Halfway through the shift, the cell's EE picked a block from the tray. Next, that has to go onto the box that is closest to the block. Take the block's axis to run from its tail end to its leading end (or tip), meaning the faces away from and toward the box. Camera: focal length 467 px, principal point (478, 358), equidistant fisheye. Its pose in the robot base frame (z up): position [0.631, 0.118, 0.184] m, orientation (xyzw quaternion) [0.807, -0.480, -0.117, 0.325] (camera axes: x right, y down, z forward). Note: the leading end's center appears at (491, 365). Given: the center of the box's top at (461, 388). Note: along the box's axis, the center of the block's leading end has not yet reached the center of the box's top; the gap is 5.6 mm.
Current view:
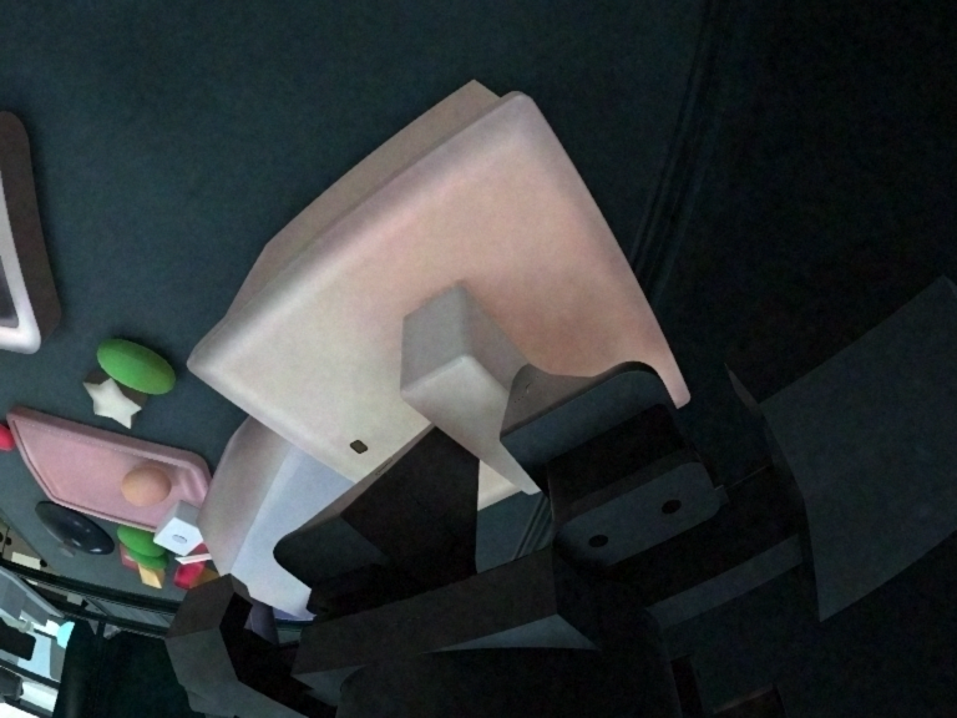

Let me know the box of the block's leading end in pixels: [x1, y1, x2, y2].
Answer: [398, 278, 564, 429]
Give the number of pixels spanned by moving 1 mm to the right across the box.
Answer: 2.6
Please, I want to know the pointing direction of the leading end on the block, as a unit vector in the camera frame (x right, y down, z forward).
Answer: [-0.13, -0.66, 0.74]
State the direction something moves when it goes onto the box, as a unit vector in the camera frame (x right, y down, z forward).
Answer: [-0.12, -0.64, 0.76]
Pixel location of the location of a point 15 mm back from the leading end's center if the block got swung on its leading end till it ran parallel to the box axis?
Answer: (497, 395)
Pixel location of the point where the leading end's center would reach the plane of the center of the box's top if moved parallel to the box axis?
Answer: (488, 355)
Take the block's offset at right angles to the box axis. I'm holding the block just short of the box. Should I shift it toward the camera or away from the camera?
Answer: I should shift it away from the camera.
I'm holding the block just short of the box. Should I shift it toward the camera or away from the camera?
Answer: I should shift it away from the camera.
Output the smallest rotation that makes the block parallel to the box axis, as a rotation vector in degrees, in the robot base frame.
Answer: [-1, 1, 0]
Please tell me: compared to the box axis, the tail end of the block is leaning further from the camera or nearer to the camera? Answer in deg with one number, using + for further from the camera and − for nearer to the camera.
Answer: +1.7
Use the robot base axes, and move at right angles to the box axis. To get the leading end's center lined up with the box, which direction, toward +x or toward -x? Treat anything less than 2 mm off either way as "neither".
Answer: -x
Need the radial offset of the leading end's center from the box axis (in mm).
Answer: 18
